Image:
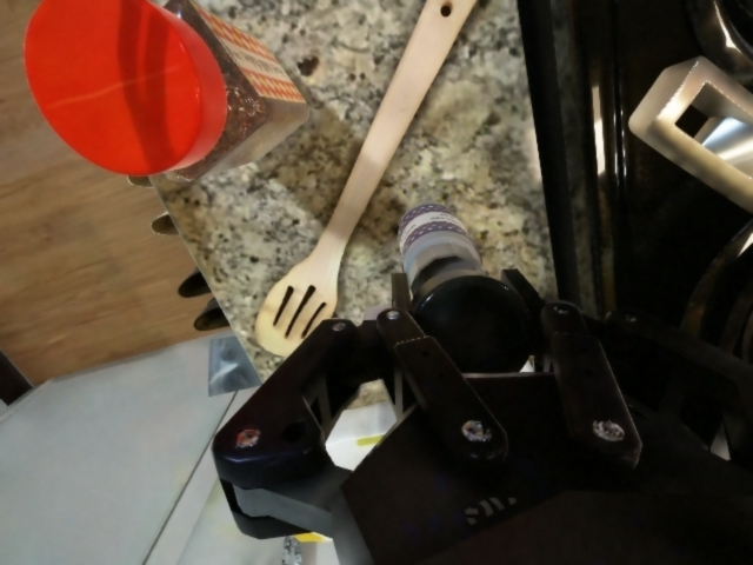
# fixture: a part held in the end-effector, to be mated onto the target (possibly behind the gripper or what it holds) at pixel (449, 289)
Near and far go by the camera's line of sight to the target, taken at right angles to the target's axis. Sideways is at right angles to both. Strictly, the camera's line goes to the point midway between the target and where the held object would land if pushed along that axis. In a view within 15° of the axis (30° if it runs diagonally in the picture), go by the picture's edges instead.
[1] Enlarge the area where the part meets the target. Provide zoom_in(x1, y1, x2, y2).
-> zoom_in(350, 210, 540, 400)
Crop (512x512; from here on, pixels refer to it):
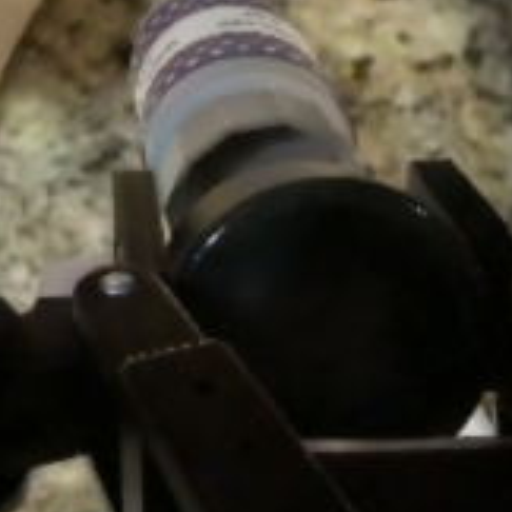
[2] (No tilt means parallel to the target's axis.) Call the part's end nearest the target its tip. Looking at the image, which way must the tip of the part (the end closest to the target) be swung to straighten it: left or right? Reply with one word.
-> right
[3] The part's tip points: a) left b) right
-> a
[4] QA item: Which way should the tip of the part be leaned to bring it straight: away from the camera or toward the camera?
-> The tip should be leaned 14.2° toward the camera.
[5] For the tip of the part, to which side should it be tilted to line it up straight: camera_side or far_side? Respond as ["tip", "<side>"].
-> ["tip", "camera_side"]
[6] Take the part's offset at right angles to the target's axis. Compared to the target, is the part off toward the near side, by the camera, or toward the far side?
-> Toward the near side, 2.7 mm.
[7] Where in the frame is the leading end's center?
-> (297, 301)
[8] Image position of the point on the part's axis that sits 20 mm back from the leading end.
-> (326, 340)
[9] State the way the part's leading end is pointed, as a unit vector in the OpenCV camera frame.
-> [0.02, -0.16, 0.99]
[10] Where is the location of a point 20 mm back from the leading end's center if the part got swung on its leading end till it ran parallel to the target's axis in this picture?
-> (324, 376)
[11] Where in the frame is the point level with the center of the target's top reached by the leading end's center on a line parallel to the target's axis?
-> (261, 203)
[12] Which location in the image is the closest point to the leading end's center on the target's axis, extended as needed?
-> (304, 314)
